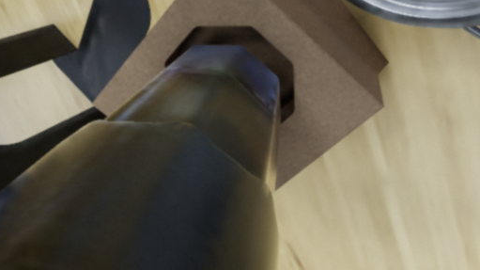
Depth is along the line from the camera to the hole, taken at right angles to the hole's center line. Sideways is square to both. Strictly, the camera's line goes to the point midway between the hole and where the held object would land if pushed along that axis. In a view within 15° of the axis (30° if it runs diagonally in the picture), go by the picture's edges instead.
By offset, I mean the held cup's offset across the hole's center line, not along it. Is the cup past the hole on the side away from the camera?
Yes

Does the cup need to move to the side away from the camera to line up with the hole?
No
